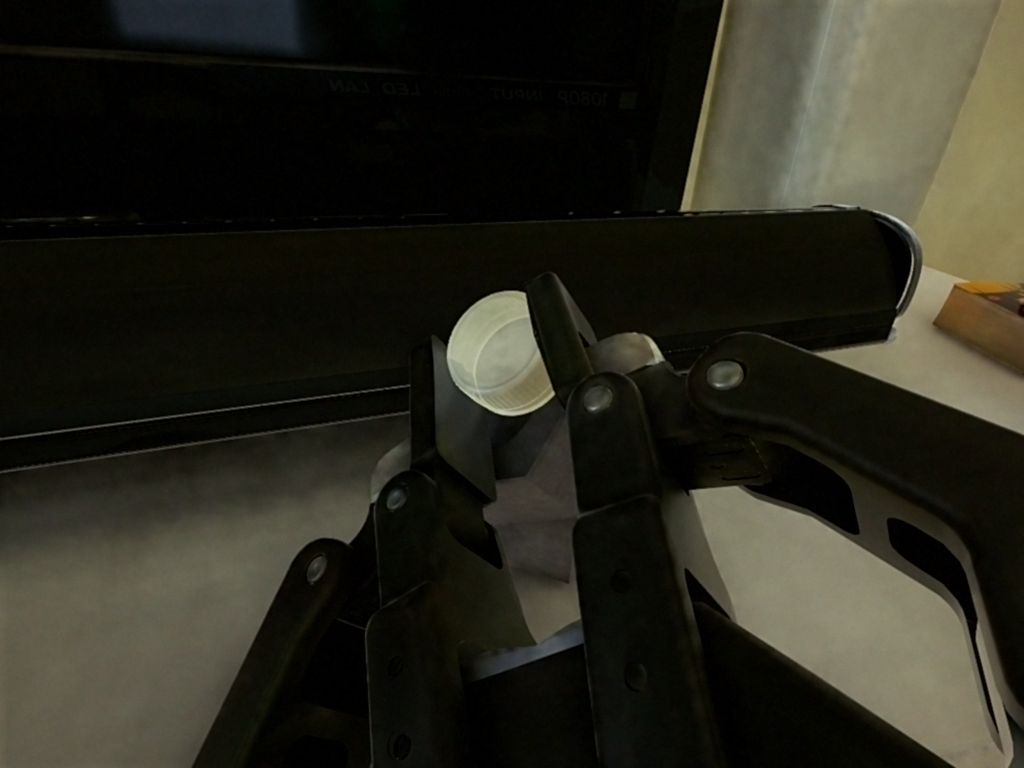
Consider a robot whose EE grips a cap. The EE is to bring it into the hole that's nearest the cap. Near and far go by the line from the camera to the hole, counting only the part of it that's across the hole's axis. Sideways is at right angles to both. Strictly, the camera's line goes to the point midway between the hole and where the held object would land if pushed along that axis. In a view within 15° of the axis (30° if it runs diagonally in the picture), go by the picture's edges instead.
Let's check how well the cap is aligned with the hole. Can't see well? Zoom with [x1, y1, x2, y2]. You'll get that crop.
[340, 220, 690, 570]
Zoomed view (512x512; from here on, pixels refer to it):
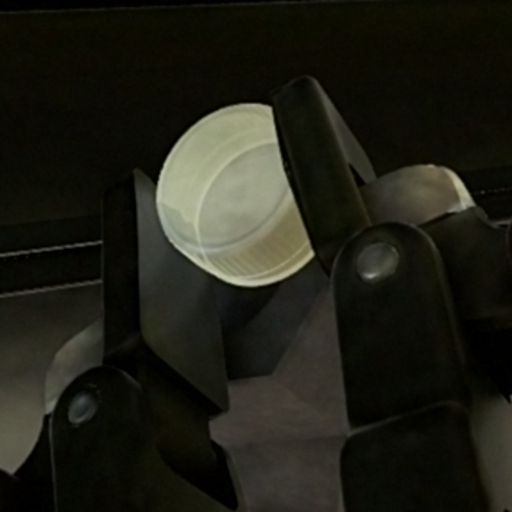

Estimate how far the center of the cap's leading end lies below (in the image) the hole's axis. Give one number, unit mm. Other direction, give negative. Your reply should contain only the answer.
-12.2

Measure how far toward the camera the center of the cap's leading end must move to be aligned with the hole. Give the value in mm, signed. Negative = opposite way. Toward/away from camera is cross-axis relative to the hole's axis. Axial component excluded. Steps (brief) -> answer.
Leading end at [263, 209], hole at [217, 265]
Gap along the axis ≈ 5.9 mm
Pushed straight in, it lands at [279, 227]
Its miss has a component of 18.2 px toward the camera
Scale that way ≈ 4.14 px/mm
Offset = 18.2 / 4.14 = 4.4 mm
Answer: -4.4

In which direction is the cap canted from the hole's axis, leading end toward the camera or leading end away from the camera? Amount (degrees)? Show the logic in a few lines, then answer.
If it were straight, the cap would be seen about 45° from end-on
It's seen about 37° from end-on
Its tail end leans 45 - 37 = 8° toward the camera, so its leading end points away from the camera
Answer: away, 8°

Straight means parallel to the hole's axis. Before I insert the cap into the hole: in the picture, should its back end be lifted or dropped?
Lifted

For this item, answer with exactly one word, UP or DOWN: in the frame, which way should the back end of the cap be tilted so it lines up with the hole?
UP

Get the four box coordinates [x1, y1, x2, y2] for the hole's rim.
[151, 196, 290, 341]

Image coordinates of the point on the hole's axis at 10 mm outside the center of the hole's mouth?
[185, 237]

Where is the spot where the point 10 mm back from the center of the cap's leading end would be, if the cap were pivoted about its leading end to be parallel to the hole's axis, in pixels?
[232, 176]
